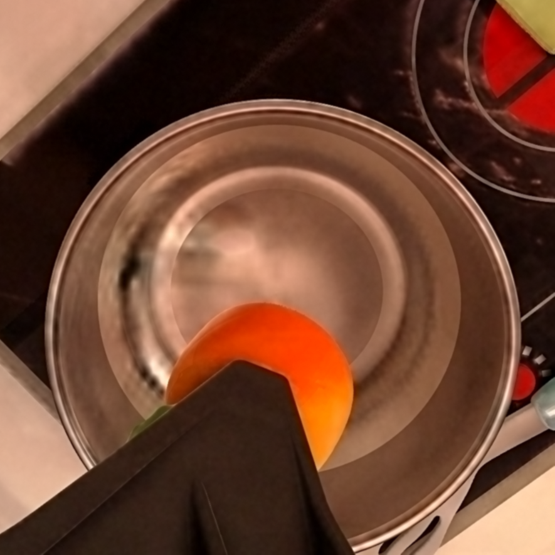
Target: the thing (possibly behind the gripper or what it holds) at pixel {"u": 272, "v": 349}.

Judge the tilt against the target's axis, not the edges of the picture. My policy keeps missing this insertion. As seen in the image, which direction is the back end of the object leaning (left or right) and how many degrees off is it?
Left, 20 degrees

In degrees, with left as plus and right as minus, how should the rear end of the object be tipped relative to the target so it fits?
-20°

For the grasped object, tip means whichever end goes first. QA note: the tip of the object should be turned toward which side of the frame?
Left

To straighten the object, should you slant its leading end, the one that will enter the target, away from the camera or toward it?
away

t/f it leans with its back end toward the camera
false

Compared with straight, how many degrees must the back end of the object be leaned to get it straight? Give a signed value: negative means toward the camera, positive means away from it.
-8°

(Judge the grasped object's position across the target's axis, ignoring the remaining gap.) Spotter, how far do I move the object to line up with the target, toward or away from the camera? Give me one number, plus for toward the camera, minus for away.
+0.8 mm

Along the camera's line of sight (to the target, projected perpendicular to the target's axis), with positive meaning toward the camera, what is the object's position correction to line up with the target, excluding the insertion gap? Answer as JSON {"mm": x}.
{"mm": 0.8}

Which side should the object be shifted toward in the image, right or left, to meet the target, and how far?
Left, 0.7 mm
